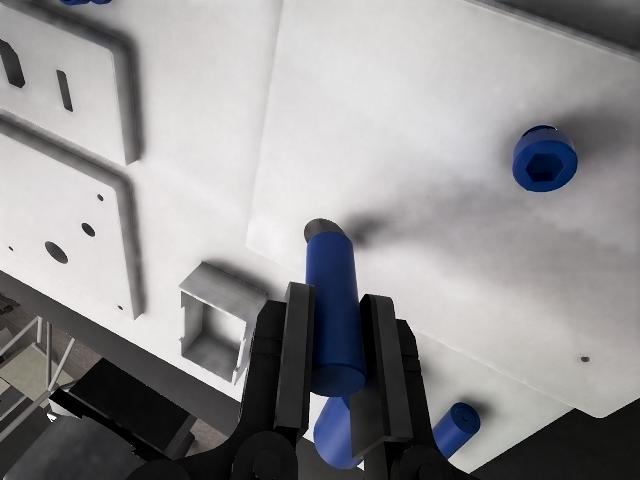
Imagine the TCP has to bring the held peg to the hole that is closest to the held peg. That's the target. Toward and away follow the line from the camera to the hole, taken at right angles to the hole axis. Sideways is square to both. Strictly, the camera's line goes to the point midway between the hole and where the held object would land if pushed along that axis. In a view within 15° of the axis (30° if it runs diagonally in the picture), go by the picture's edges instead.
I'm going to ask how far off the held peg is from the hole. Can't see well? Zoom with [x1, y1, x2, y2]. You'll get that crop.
[170, 160, 440, 430]
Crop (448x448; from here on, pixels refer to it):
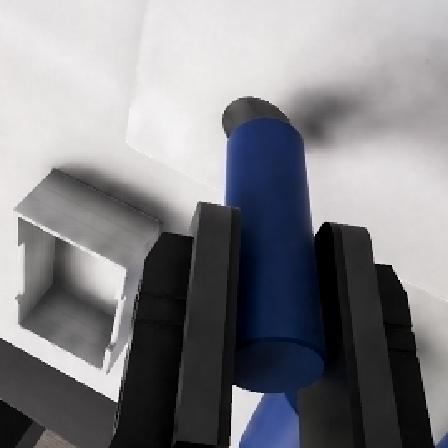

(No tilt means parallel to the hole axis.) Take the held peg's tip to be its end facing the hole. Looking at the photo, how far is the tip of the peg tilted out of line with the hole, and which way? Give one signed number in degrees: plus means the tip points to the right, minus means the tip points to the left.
-22°

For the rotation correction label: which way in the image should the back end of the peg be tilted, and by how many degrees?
Left, 22°

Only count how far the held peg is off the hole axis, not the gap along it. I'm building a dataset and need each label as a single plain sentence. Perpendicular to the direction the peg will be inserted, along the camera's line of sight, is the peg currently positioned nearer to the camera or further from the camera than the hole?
It is positioned nearer to the camera.
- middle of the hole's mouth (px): [257, 130]
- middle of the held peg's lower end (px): [265, 146]
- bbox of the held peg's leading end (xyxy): [226, 116, 303, 174]
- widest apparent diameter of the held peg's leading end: 77 px
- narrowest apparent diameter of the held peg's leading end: 57 px
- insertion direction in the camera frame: [0.37, -0.55, 0.74]
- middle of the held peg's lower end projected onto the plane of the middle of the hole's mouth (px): [278, 125]
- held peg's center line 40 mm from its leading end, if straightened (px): [176, 290]
